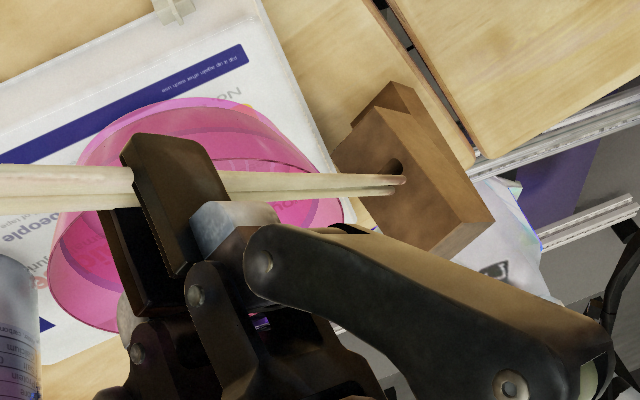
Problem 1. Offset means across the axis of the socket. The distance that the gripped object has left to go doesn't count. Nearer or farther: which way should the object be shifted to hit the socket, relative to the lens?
Farther
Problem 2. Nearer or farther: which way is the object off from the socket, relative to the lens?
Nearer
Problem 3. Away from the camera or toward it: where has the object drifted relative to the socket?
Toward it
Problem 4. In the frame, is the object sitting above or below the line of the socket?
Below
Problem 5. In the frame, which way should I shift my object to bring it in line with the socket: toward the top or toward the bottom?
top
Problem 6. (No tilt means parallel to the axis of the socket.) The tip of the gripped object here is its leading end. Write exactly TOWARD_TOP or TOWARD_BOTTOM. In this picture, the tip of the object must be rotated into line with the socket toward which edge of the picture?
TOWARD_BOTTOM
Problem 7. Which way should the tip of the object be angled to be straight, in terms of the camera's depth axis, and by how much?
Toward the camera, 3°
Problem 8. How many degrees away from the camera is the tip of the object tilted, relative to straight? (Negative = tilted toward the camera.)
3°
